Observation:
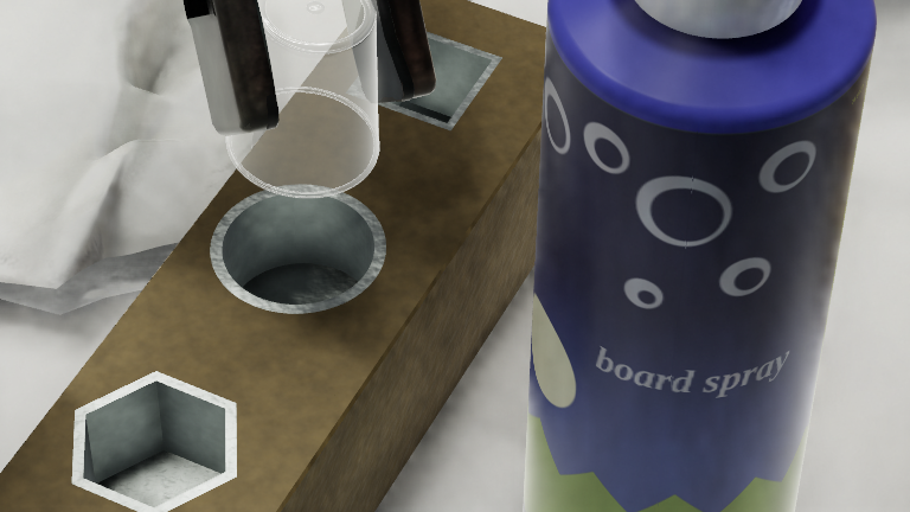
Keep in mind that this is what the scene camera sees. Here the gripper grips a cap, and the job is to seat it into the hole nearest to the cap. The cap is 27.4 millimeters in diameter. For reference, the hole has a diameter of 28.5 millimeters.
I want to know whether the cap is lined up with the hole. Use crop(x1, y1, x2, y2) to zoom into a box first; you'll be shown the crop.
crop(70, 0, 520, 450)
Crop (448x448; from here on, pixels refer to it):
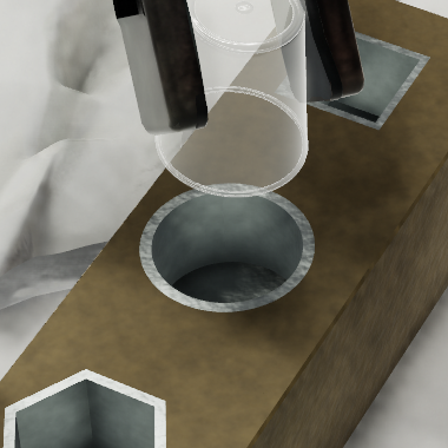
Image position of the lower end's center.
(231, 142)
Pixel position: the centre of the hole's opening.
(227, 246)
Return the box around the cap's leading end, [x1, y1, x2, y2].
[154, 89, 307, 198]
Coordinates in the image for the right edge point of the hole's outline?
(302, 242)
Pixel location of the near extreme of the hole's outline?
(229, 302)
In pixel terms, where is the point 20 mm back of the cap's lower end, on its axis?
(239, 61)
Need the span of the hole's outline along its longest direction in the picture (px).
152 px
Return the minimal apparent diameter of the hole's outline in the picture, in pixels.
111 px
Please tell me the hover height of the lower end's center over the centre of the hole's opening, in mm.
29.9 mm
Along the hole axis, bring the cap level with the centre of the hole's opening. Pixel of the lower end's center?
(236, 255)
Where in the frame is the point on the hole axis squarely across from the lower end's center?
(221, 133)
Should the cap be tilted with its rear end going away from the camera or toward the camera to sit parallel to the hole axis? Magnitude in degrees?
0 deg
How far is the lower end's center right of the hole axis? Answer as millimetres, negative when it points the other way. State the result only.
1.7
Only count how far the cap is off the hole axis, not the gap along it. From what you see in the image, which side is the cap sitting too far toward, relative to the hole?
The right
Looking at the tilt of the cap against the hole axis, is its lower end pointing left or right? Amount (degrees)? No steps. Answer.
left, 6 deg
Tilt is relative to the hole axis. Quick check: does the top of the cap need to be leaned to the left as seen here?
Yes.
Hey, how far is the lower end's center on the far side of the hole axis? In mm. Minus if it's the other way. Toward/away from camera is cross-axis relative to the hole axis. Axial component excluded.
-2.4
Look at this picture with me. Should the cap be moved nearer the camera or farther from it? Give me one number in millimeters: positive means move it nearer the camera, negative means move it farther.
-2.4 mm
